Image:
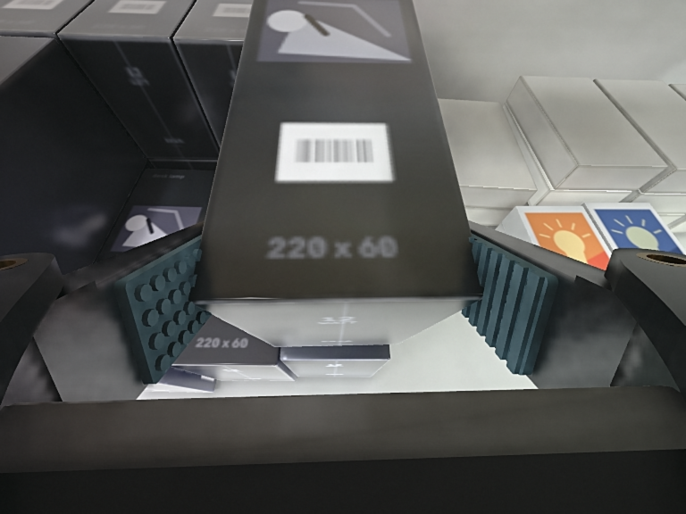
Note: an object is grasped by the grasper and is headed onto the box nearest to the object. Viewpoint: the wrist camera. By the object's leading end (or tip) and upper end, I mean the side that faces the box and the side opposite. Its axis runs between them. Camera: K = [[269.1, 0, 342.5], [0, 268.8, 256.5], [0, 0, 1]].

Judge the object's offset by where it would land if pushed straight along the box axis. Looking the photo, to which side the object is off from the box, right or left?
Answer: Left

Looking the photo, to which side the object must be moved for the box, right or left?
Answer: Right

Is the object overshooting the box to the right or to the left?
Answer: left

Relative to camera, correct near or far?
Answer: Near

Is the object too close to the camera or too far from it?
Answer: Too far

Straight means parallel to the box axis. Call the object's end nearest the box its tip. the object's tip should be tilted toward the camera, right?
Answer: yes
